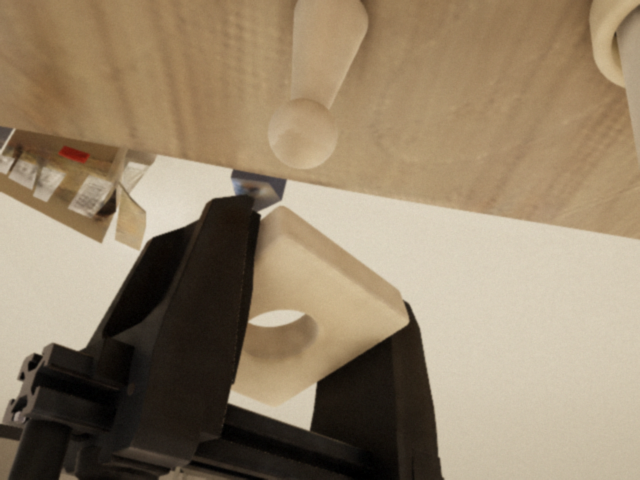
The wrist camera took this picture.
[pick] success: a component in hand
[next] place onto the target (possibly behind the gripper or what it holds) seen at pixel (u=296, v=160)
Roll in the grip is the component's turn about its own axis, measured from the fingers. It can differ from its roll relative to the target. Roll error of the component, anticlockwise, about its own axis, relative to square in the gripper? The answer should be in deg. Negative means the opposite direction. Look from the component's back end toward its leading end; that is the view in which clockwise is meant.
-2
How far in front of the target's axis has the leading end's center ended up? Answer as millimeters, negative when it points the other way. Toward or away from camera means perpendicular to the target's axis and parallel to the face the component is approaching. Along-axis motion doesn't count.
1.5
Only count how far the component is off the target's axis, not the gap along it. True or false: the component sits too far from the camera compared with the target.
False
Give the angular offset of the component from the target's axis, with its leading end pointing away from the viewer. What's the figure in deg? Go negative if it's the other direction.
18
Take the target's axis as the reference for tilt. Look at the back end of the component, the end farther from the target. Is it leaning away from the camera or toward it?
Toward it
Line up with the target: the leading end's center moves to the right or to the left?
left
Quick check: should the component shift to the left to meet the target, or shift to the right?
It should shift to the left.
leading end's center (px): (275, 302)
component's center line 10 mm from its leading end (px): (279, 336)
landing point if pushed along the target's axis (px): (308, 159)
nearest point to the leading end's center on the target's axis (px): (262, 302)
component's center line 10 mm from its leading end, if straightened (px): (266, 341)
